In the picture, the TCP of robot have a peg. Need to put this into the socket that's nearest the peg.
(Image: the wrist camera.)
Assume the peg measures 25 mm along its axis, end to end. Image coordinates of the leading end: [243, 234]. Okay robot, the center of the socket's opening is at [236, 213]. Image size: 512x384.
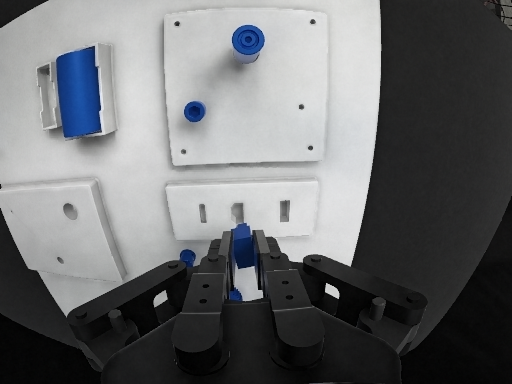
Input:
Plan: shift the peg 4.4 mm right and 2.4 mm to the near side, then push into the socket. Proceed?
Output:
No. That move goes the wrong way. Swing the peg's tail end 7° to the far side, pivoting on its leading end. Move the peg 4.4 mm left and 2.4 mm to the near side. Then slide it straight in.
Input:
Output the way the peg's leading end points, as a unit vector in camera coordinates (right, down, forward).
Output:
[-0.07, -0.30, 0.95]
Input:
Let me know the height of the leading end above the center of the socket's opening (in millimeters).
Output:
24.9 mm
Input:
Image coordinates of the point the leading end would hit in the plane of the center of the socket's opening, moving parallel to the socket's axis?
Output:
[242, 216]
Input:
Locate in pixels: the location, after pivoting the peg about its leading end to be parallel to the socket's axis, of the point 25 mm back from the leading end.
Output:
[244, 257]
